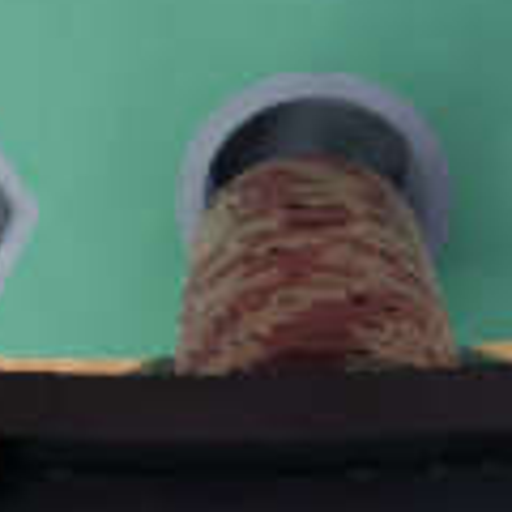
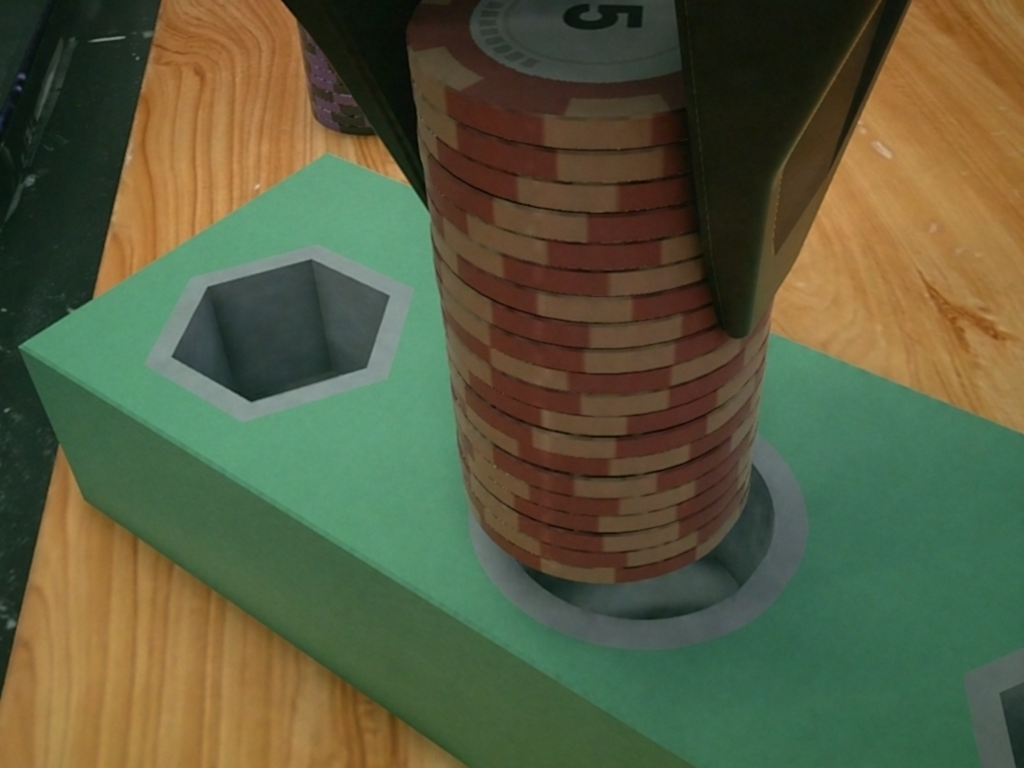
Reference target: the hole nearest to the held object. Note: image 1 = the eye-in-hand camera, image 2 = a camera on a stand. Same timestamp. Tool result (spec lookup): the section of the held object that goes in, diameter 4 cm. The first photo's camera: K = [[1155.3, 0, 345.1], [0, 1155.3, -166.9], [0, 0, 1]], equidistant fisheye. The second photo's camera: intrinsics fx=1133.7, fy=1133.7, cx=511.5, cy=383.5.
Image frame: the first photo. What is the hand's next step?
Shift the held object 2.4 mm to the right and 5.7 mm nearer to the camera. Then slide it straight in.
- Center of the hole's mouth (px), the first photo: [315, 205]
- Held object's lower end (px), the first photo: [308, 261]
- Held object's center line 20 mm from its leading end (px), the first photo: [311, 315]
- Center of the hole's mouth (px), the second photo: [636, 506]
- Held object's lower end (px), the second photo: [605, 469]
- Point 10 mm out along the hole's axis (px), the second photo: [639, 459]
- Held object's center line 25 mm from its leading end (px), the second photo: [604, 332]
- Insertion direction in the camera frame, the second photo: [0.03, 0.74, 0.67]
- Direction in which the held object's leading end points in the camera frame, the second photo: [0.06, 0.73, 0.68]
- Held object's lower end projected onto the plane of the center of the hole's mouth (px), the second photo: [603, 525]
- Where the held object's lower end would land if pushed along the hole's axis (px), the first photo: [305, 236]
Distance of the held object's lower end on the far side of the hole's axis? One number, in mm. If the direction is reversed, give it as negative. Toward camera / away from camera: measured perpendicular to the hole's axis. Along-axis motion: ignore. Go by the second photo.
-4.0
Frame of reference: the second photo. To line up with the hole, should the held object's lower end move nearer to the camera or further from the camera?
Further
